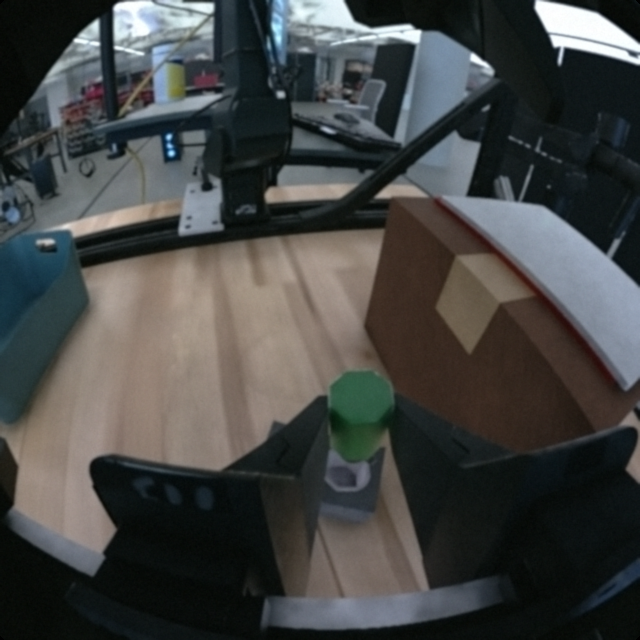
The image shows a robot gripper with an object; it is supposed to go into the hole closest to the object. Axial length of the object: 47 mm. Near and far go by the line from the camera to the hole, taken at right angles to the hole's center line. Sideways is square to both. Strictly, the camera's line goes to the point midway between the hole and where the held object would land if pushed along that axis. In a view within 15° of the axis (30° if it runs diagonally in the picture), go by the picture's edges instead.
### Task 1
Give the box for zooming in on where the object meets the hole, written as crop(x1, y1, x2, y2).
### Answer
crop(270, 360, 440, 530)
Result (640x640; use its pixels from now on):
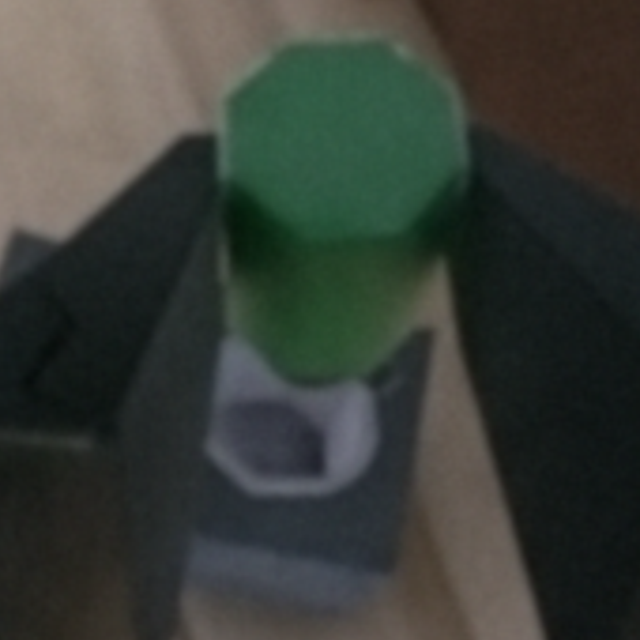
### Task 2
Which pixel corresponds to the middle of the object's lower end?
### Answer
[315, 339]
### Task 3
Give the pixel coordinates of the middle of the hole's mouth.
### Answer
[286, 409]
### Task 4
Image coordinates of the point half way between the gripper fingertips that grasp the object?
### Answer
[329, 182]
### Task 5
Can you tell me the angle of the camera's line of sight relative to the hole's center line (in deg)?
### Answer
20 deg
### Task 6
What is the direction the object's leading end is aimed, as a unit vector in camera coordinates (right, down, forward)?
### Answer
[0.04, 0.71, 0.70]
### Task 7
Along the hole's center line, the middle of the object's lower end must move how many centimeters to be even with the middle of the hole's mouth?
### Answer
3.1 cm
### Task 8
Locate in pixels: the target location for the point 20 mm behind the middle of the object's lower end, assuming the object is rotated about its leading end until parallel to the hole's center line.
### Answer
[347, 268]
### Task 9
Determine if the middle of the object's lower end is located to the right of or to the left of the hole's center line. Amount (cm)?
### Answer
0.0 cm
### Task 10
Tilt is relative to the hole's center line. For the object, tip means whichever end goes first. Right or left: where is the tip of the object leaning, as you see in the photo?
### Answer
right
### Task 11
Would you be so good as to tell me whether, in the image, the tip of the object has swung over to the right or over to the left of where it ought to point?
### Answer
It has swung 6° over to the right.
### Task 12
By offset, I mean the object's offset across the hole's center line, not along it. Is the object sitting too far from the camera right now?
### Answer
No
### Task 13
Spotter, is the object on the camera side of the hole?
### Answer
Yes
